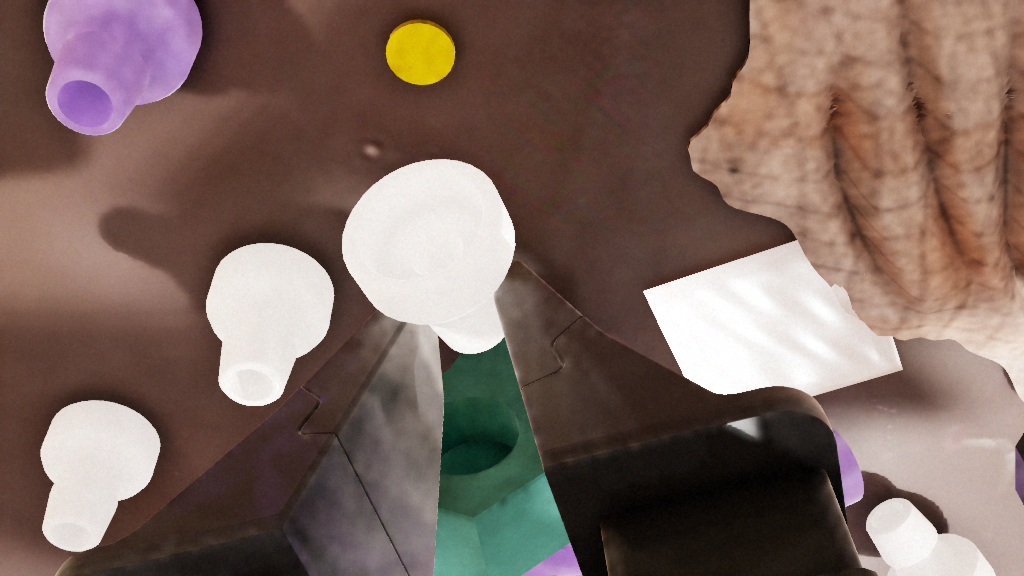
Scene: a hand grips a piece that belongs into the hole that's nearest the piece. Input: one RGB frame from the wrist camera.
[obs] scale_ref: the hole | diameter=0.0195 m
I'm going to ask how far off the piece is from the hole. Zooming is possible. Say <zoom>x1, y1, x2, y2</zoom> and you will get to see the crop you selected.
<zoom>180, 46, 710, 576</zoom>
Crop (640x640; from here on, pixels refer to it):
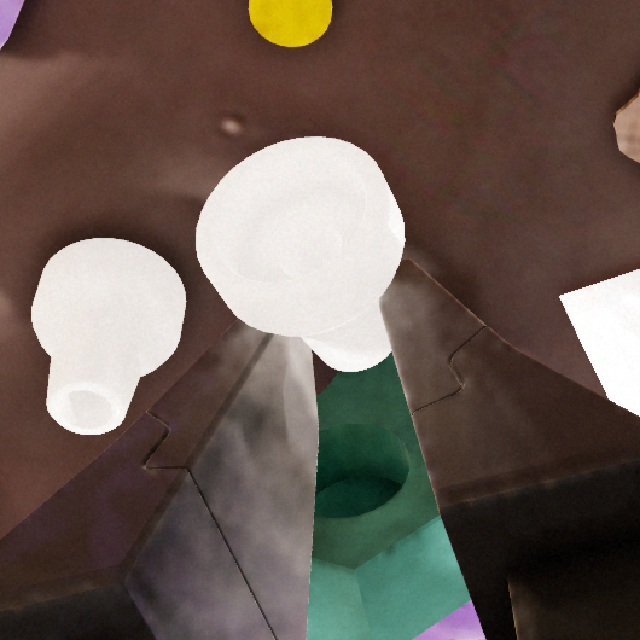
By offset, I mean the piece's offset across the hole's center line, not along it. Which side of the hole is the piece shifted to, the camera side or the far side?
The camera side, 6.2 mm.
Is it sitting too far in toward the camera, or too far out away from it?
Too far in toward the camera
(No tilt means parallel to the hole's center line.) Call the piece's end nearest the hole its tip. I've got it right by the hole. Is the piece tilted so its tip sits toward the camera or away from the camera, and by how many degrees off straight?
Tip away from the camera, 13°
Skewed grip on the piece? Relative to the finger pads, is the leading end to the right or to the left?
right
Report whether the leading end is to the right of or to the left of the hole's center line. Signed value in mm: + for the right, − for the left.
6.1
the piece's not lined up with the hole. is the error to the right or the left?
to the right
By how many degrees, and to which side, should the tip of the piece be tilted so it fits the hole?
11° to the left
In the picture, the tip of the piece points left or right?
right
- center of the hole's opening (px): [346, 469]
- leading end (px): [359, 335]
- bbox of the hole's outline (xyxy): [284, 423, 409, 518]
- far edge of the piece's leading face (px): [349, 300]
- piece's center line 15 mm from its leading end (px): [324, 274]
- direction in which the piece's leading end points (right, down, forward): [0.28, 0.54, 0.79]
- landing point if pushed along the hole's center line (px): [392, 489]
